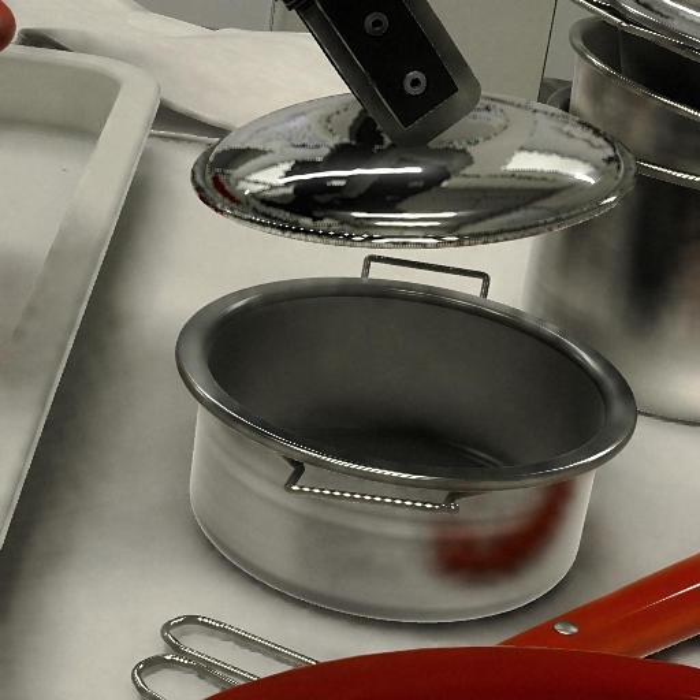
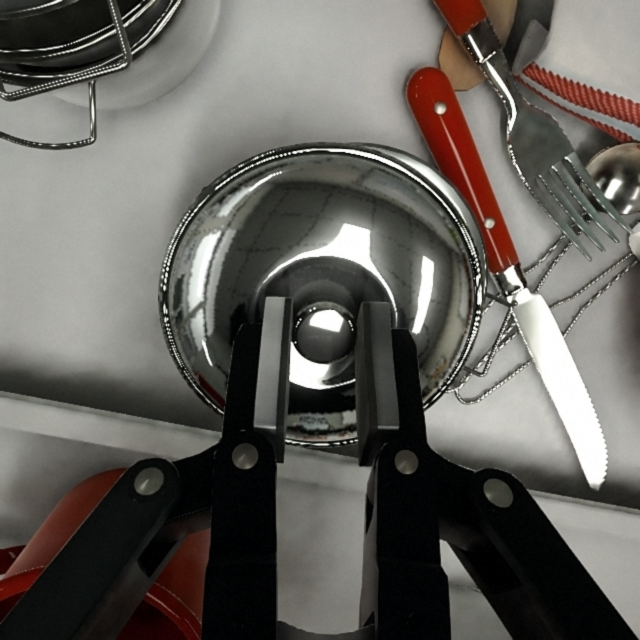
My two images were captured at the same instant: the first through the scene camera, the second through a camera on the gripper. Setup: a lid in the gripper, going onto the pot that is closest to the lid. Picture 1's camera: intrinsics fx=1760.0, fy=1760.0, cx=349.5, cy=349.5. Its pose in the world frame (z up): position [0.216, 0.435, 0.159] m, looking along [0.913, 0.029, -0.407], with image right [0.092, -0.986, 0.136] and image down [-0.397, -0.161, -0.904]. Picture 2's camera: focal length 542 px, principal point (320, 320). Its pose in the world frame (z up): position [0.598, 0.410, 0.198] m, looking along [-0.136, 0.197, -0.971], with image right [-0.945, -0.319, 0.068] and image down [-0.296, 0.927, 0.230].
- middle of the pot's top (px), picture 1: (408, 365)

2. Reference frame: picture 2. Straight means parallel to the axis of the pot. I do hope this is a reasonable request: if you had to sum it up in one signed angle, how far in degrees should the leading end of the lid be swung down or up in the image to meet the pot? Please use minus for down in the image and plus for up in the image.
-9°

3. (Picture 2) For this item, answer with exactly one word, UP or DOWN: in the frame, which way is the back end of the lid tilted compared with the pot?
DOWN
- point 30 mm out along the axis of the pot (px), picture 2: (368, 301)
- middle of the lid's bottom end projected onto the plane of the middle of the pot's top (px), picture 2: (314, 287)
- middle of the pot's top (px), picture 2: (355, 285)

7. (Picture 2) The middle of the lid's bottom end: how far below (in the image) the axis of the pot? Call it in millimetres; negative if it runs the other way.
0.8

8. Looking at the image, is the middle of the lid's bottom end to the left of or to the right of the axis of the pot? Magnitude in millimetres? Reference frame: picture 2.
left, 15.1 mm

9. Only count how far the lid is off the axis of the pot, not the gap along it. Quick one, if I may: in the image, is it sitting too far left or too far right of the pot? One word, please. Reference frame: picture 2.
left
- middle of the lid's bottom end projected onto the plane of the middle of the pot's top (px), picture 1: (387, 336)

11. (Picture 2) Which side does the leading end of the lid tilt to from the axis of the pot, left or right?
right
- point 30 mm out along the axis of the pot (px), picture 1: (429, 236)
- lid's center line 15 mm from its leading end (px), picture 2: (324, 330)
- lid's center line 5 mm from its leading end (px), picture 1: (413, 150)
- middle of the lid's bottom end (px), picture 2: (322, 310)
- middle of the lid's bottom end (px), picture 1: (413, 172)

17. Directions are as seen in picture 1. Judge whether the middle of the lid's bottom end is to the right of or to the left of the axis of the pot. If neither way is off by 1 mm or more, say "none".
left

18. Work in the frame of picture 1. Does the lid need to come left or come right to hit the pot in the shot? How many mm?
Right, 5.5 mm
